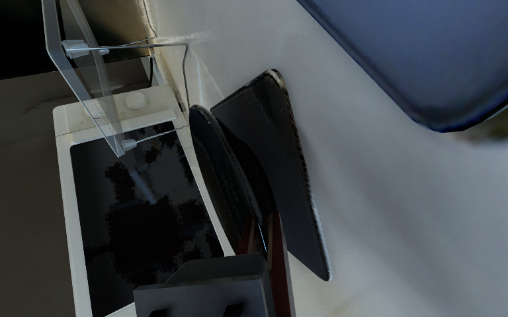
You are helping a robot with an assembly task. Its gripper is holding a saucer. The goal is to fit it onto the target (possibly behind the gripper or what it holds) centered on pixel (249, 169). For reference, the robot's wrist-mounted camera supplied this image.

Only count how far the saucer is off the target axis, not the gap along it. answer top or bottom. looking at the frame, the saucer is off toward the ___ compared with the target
bottom
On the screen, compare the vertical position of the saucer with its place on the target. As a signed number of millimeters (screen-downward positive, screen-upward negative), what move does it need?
-14 mm
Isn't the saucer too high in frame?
No
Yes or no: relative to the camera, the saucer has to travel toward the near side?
No
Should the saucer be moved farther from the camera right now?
Yes
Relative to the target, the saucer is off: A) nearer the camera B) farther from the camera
A
